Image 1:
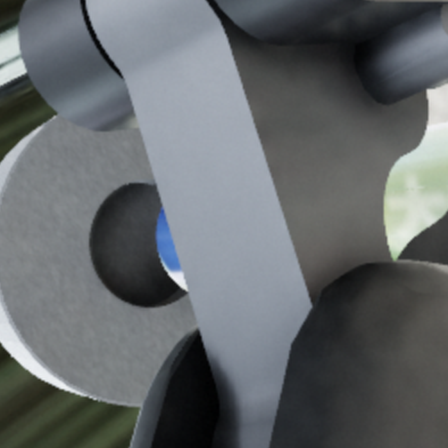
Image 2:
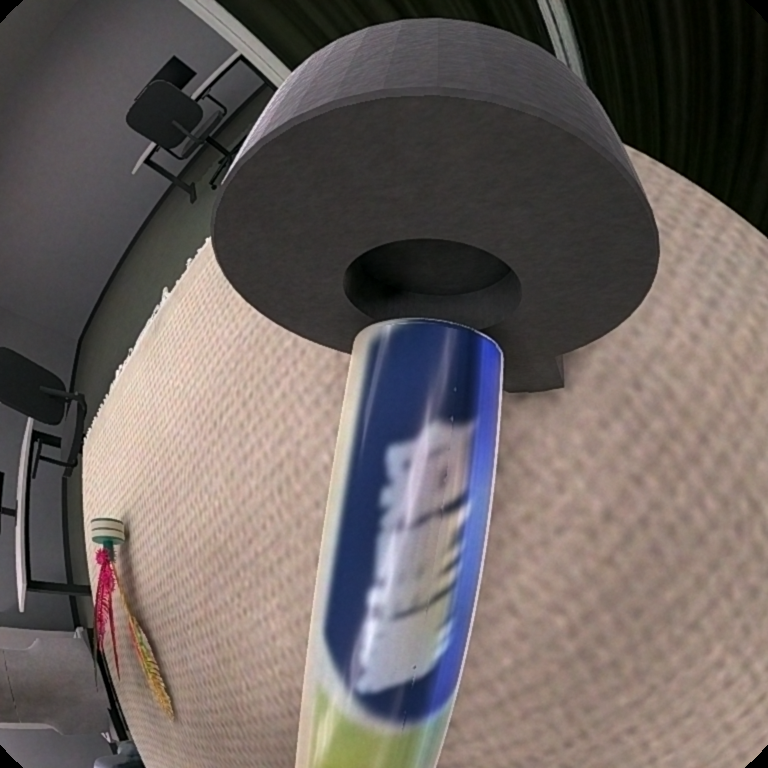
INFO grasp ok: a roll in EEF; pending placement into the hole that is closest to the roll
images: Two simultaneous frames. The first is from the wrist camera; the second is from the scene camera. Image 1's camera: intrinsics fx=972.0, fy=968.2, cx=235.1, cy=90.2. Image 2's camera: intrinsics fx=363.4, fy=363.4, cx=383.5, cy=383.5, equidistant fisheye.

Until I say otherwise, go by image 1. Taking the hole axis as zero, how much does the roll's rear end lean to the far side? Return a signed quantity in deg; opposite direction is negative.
0.7

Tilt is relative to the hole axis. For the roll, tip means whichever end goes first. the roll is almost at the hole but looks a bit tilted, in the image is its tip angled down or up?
its tip is angled up.

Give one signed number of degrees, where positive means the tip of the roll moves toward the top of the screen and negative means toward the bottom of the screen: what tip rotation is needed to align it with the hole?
-1.9

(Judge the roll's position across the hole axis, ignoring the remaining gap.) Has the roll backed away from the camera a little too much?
Yes

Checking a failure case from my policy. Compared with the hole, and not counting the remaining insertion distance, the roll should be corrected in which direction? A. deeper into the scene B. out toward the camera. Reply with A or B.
B

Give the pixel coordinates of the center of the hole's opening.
(151, 242)

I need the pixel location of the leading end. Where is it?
(212, 235)

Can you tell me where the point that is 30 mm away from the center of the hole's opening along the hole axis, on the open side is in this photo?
(189, 236)

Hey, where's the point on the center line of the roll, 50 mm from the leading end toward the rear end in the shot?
(292, 229)

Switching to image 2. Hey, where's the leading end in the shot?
(428, 348)

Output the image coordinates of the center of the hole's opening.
(432, 295)

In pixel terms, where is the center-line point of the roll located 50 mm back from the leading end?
(403, 550)

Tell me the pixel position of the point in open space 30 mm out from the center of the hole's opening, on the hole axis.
(421, 435)

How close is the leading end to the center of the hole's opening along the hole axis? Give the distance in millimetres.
5.0 mm

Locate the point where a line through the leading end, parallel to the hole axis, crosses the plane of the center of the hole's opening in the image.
(430, 331)

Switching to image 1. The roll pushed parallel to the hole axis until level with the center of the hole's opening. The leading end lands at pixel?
(205, 236)
